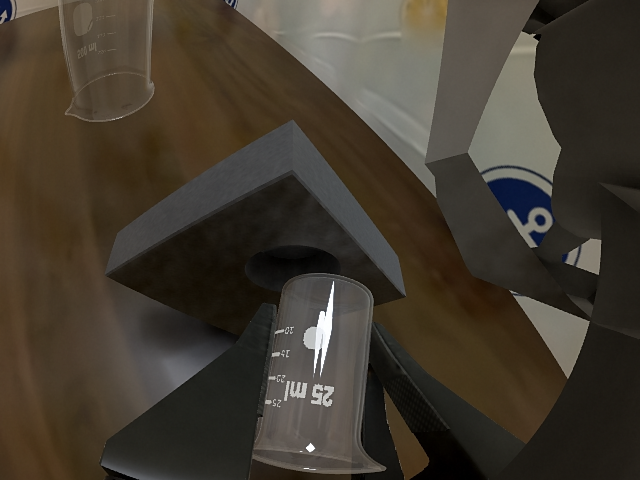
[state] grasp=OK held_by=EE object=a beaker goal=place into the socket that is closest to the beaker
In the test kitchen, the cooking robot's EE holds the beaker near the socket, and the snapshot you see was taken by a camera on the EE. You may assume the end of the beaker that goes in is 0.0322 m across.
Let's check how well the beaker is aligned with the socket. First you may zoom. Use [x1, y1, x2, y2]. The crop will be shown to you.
[170, 150, 500, 480]
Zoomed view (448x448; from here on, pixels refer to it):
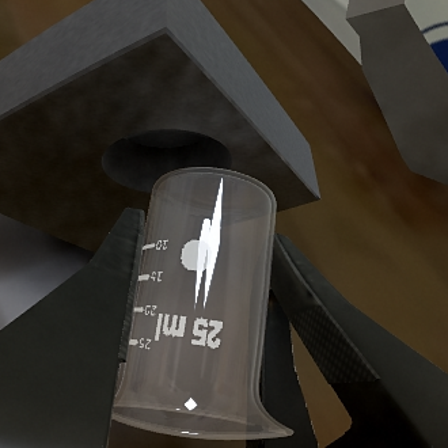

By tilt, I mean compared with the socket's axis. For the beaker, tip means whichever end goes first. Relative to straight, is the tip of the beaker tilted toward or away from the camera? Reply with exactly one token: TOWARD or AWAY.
TOWARD

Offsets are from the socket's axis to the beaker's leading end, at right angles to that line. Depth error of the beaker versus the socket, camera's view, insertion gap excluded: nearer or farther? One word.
farther

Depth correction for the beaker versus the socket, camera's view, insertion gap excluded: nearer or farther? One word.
nearer

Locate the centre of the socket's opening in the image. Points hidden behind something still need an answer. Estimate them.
(166, 165)

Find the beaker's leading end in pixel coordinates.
(215, 189)

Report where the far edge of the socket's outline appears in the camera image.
(170, 193)

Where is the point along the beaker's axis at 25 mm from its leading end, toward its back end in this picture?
(202, 283)

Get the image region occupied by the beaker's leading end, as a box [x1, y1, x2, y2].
[157, 162, 273, 210]

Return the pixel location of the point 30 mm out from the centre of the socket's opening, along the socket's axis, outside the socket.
(169, 279)

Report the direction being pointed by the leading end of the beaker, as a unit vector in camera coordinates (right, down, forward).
[0.13, -0.85, 0.51]

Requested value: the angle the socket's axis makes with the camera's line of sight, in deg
61

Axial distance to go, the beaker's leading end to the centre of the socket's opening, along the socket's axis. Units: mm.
5.2 mm

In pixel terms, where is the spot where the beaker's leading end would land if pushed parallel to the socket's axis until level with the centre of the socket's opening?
(214, 171)

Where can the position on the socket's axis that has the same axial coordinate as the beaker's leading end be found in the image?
(167, 183)

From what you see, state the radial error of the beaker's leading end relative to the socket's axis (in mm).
13.1
